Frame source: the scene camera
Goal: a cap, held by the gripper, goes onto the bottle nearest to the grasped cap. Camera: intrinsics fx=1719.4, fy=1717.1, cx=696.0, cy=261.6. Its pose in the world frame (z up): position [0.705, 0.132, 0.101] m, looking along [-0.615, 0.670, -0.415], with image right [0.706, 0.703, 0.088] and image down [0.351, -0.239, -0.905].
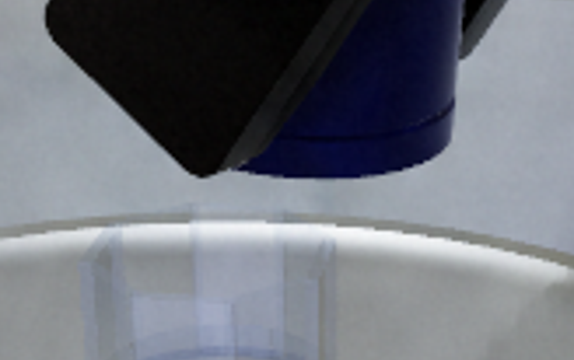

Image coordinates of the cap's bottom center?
(298, 117)

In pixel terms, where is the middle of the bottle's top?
(210, 249)

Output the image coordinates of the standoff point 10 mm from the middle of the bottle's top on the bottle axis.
(207, 160)

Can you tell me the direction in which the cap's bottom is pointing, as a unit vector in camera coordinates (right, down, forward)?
[-0.15, 0.89, 0.42]

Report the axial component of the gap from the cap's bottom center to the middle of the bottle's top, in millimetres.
14.4

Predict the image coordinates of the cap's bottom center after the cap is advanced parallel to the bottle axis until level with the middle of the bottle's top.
(299, 244)

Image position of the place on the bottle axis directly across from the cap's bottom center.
(206, 120)

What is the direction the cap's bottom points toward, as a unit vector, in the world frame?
[-0.05, -0.04, -1.00]

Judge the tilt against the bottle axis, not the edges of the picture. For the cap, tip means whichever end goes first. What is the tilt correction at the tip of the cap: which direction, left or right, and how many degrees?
Right, 3°

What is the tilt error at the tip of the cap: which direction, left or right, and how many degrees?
Left, 3°

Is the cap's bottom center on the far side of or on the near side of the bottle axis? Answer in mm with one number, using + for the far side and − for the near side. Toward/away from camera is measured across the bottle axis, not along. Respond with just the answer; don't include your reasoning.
0.9

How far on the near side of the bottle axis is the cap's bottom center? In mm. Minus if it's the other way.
-0.9

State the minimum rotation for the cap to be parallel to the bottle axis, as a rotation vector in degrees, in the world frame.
[2, -3, 0]

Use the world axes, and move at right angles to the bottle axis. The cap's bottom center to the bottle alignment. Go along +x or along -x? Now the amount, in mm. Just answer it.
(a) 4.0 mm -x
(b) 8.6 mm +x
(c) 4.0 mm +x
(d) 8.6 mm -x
a

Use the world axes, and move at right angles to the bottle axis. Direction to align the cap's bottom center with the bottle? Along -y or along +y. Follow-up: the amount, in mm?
8.2 mm -y

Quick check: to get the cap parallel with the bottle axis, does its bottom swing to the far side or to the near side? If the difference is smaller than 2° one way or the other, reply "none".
none

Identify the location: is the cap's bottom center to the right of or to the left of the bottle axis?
Right
